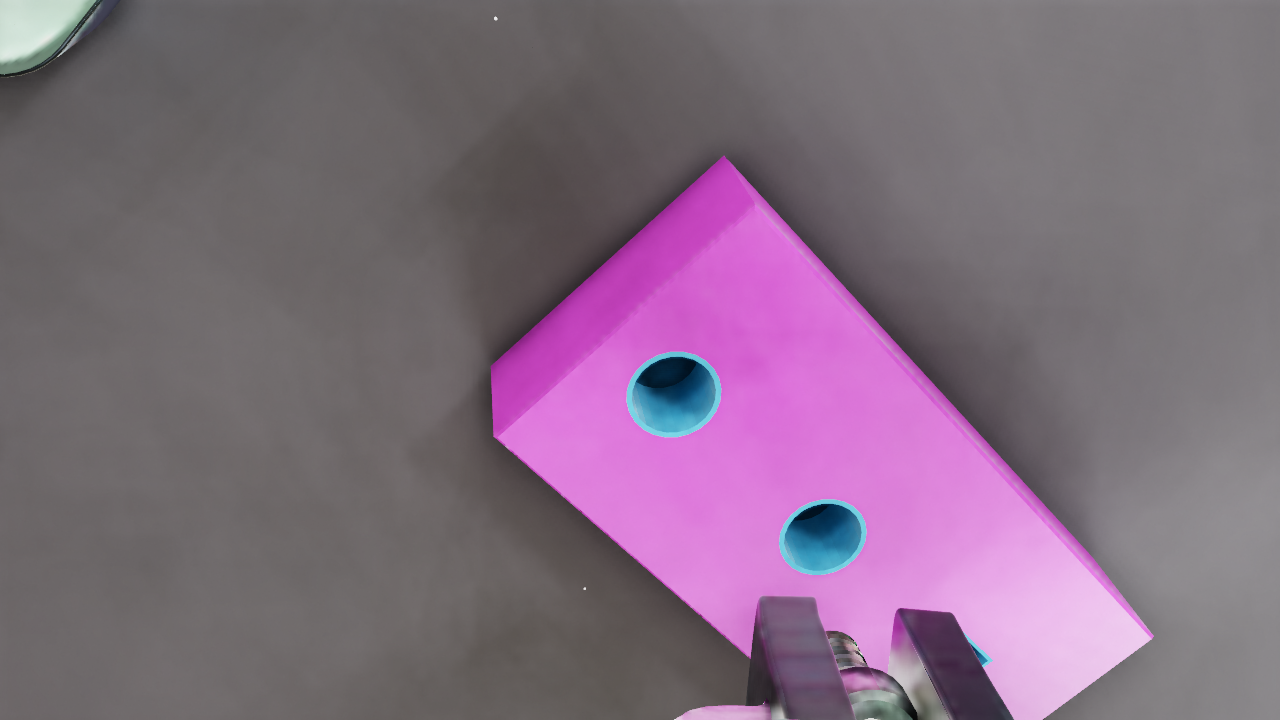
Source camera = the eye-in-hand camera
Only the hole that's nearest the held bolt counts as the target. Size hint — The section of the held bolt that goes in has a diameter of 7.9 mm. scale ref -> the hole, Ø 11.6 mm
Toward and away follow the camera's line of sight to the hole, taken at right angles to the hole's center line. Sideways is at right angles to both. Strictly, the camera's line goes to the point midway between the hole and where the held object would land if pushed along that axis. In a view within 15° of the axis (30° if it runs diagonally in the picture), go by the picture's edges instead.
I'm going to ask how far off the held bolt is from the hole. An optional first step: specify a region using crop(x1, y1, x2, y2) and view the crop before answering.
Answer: crop(610, 380, 950, 720)
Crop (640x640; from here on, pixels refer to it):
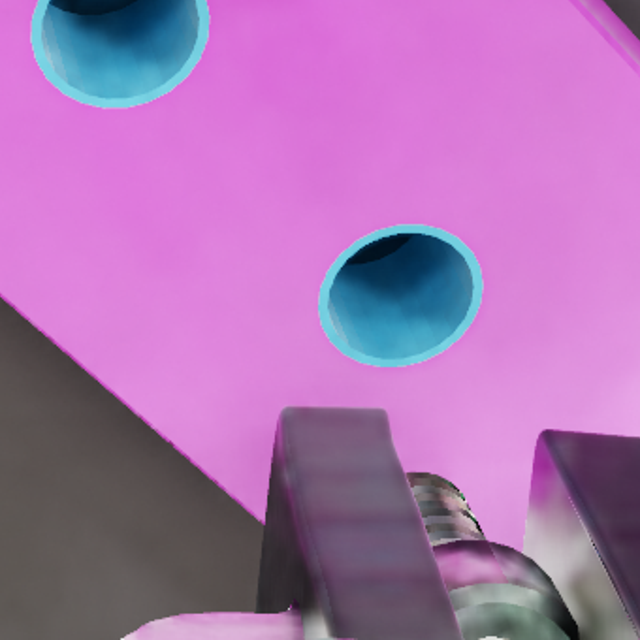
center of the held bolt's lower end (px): [415, 525]
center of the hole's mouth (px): [400, 296]
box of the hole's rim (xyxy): [327, 232, 473, 359]
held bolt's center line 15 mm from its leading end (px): [460, 624]
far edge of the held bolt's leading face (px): [436, 573]
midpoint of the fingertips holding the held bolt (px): [436, 553]
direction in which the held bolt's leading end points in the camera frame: [-0.05, -0.19, 0.98]
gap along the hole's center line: 25 mm
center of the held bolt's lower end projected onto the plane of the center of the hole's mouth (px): [333, 322]
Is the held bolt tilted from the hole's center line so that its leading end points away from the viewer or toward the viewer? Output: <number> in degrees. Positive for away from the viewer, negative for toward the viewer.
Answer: +14
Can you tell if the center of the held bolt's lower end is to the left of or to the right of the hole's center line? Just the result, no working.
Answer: left
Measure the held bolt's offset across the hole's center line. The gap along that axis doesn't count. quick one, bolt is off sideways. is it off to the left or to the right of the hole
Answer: to the left
